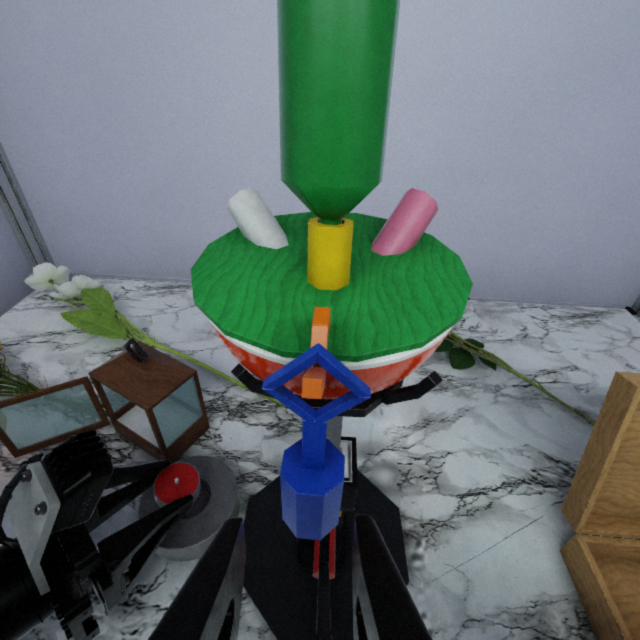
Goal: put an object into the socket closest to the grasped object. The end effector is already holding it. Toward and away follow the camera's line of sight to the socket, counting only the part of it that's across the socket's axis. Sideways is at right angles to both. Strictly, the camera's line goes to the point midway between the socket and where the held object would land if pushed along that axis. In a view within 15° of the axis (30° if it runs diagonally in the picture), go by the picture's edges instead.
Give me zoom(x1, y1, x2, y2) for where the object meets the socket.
zoom(110, 420, 220, 530)
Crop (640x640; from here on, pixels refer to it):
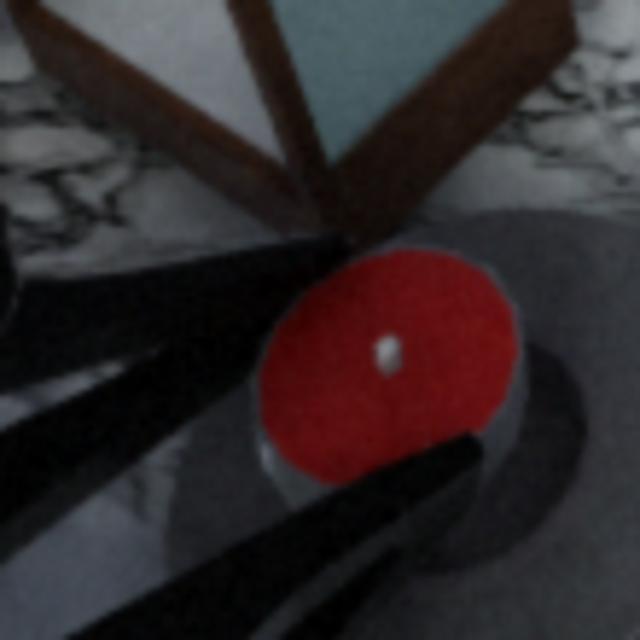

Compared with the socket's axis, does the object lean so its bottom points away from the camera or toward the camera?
away

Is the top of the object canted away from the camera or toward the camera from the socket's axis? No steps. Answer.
toward

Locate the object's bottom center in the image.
(397, 406)

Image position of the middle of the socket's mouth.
(462, 450)

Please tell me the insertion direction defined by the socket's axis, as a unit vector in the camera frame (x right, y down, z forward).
[-0.03, 0.81, 0.59]
